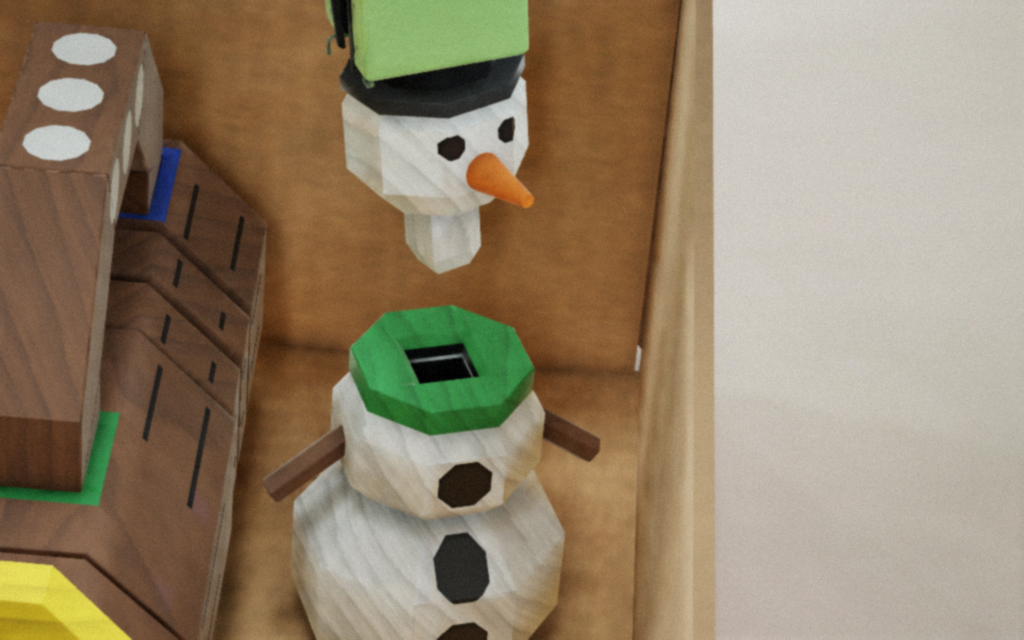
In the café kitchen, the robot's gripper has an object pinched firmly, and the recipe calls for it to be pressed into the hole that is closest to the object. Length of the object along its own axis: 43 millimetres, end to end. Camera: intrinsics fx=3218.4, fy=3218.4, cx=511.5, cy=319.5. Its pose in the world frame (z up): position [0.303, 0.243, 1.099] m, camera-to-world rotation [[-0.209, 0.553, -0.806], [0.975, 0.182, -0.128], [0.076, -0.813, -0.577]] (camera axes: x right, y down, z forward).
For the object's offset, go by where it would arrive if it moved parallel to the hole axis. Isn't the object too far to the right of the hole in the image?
No
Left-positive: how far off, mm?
1 mm
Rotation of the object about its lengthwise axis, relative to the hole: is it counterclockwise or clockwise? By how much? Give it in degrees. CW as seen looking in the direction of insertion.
16° counterclockwise
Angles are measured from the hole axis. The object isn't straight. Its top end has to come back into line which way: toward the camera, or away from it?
toward
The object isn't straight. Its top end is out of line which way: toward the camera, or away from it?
away
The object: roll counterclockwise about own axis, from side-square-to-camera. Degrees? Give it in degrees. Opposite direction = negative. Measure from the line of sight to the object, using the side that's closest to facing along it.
+31
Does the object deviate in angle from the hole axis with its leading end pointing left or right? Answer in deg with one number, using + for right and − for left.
+7
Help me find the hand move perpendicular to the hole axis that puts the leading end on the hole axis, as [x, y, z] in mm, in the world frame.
[2.6, 1.3, 0.0]
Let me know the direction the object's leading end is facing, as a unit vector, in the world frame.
[0.07, 0.14, -0.99]
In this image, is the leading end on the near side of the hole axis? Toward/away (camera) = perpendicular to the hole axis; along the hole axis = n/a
No
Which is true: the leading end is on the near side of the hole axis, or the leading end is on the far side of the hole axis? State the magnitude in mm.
3 mm to the far side
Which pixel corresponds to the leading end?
(444, 262)
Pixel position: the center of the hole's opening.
(442, 356)
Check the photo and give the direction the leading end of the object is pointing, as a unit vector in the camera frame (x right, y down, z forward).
[0.04, 0.87, 0.50]
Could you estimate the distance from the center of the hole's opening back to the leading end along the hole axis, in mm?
15
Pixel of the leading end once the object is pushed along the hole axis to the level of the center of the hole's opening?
(438, 345)
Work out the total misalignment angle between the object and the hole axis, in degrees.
9
